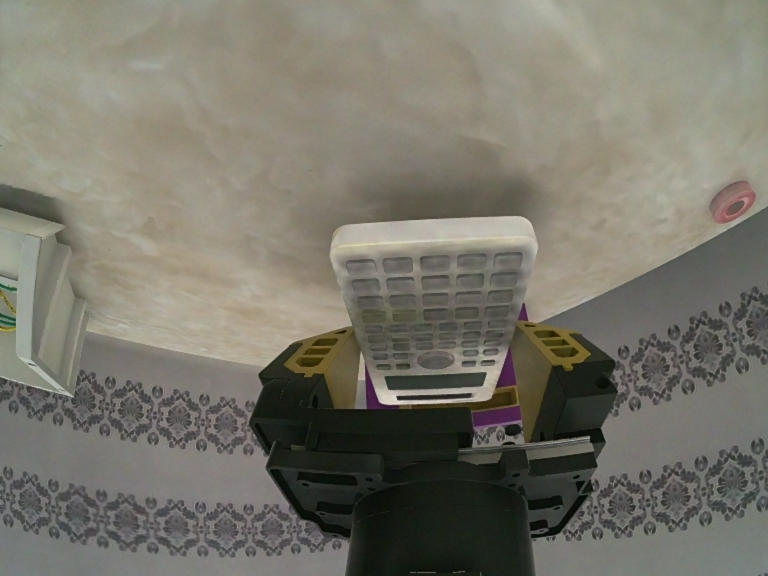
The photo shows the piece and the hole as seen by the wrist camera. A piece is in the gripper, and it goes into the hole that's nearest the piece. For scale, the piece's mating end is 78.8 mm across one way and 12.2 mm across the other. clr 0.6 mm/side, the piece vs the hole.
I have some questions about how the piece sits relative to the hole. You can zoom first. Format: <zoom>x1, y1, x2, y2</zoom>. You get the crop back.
<zoom>310, 180, 640, 510</zoom>
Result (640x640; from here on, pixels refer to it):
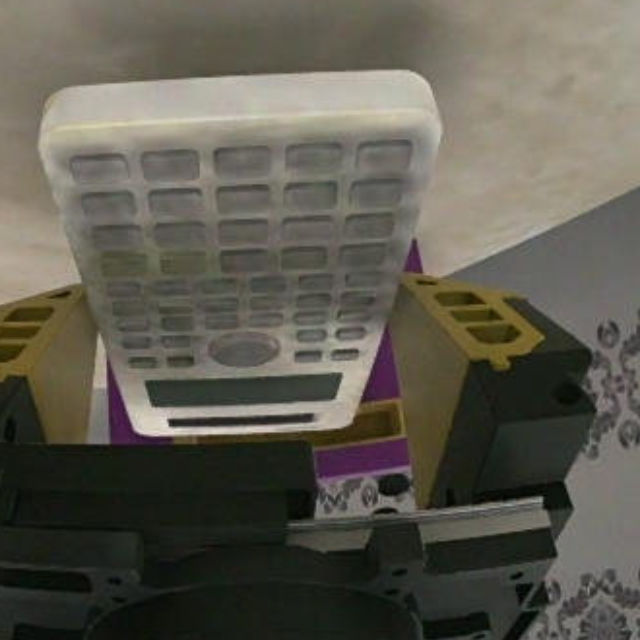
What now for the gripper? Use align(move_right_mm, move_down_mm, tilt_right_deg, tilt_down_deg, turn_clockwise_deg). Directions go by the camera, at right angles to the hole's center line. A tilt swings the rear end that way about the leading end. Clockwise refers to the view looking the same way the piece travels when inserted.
align(21.1, 4.1, -1, 11, -4)
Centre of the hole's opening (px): [298, 432]
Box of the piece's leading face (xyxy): [142, 399, 343, 437]
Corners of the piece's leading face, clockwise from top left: [143, 407], [340, 399], [343, 429], [142, 437]
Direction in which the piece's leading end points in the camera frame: [0.12, 0.60, 0.79]
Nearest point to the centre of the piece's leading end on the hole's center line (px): [300, 427]
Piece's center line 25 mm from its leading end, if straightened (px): [242, 407]
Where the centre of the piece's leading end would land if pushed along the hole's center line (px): [242, 424]
